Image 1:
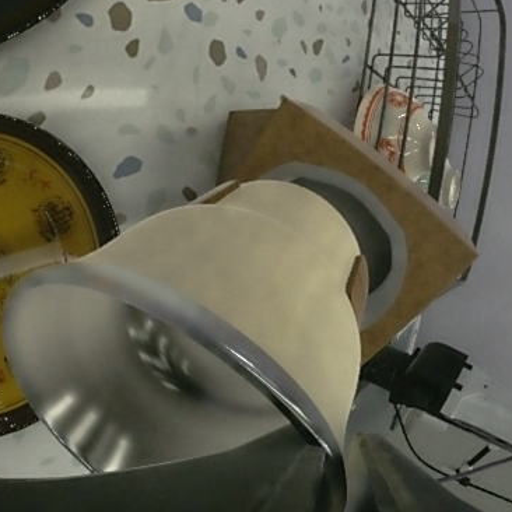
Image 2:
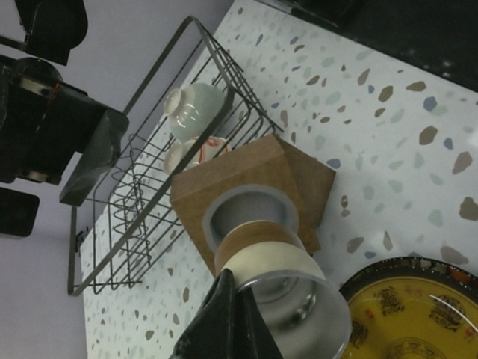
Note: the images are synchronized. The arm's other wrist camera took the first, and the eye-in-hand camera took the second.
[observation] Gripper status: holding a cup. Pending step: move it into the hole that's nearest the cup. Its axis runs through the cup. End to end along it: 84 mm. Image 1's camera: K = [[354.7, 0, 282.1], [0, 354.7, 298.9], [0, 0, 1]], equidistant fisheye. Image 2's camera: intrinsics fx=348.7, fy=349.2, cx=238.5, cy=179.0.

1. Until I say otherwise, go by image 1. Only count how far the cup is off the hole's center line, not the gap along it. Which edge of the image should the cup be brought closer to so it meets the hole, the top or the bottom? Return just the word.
bottom
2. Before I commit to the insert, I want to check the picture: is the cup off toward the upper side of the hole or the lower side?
It's off toward the upper side in the picture.
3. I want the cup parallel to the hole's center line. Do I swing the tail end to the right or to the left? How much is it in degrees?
left, 5°
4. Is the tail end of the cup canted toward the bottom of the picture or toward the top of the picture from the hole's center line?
down
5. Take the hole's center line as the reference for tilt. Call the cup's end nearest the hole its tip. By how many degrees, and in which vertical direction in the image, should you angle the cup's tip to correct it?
6° down
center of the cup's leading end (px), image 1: (274, 266)
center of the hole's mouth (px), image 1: (311, 255)
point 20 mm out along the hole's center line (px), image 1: (296, 270)
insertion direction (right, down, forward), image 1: [0.37, -0.39, 0.84]
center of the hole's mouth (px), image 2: (250, 228)
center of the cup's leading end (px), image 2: (258, 257)
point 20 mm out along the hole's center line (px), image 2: (254, 242)
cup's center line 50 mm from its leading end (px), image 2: (270, 297)
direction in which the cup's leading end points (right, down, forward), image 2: [-0.10, -0.29, 0.95]
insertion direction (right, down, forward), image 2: [-0.12, -0.42, 0.90]
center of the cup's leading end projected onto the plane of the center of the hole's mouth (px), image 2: (252, 235)
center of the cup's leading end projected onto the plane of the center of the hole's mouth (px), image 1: (301, 244)
